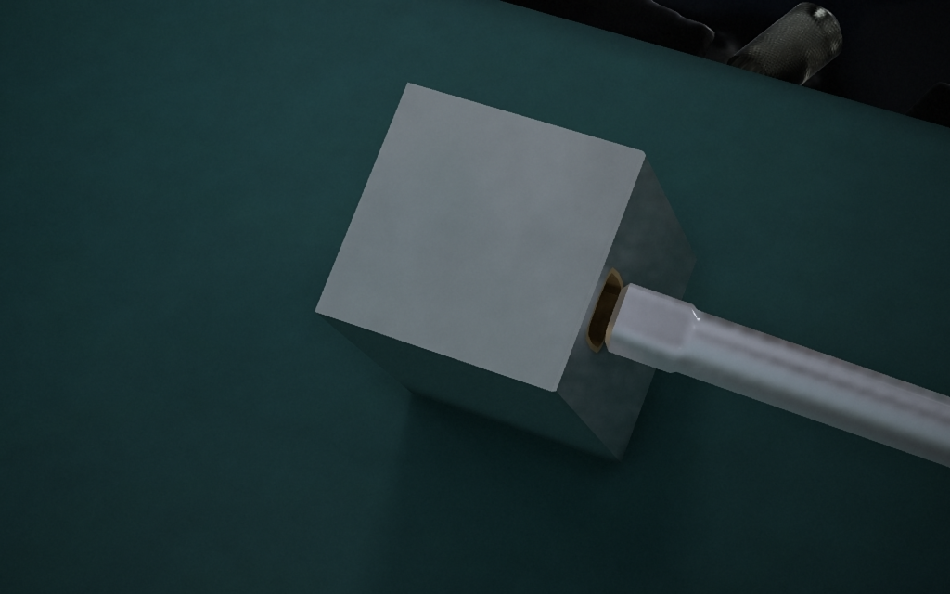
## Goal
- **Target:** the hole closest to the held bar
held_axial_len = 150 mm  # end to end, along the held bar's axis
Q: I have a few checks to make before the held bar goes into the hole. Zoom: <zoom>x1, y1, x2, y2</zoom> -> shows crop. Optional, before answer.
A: <zoom>510, 180, 810, 480</zoom>
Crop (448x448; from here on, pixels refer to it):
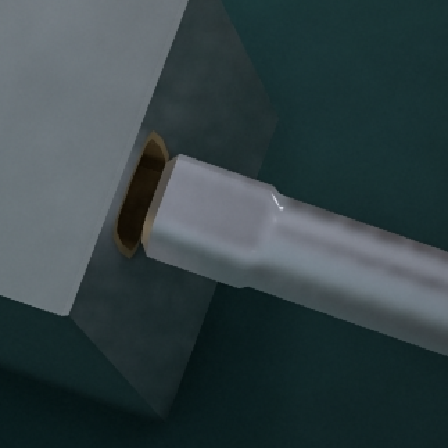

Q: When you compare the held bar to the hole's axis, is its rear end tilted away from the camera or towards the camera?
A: away

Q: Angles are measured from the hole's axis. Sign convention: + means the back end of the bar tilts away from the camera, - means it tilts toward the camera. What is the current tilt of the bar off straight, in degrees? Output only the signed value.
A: +11

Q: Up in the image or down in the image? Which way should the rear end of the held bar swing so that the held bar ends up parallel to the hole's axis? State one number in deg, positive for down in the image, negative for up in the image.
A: -1

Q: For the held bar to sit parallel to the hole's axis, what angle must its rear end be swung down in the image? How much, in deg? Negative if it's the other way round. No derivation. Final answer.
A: -1

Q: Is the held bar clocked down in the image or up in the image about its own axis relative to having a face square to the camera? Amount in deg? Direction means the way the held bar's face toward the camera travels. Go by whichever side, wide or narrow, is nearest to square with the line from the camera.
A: 17° up

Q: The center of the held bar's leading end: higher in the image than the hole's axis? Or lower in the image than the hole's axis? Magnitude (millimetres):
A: 0.3 mm lower

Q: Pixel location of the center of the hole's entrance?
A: (141, 195)

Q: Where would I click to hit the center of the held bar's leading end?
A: (154, 202)

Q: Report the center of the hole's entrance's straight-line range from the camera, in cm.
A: 31.8 cm

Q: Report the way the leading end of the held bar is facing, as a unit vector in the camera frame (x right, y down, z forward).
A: [-0.94, -0.33, 0.13]

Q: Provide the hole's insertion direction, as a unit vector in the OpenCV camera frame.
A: [-0.90, -0.29, 0.32]

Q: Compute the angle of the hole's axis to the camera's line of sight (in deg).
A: 75

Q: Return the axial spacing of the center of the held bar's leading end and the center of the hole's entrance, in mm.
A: 1.4

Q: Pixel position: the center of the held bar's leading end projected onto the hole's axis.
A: (153, 199)

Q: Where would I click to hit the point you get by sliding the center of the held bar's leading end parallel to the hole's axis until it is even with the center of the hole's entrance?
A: (141, 198)

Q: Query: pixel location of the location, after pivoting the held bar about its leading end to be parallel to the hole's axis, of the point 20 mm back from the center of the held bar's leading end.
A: (337, 261)
